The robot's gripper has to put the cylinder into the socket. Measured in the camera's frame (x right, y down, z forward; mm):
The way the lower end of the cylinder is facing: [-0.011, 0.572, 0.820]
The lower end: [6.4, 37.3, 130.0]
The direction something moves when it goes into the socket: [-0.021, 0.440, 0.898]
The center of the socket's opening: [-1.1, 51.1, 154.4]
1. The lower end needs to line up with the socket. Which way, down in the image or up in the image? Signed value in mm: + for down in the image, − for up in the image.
1.6

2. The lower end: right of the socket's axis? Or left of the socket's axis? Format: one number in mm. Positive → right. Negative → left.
6.9

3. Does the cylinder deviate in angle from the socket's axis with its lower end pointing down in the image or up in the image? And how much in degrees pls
9° down
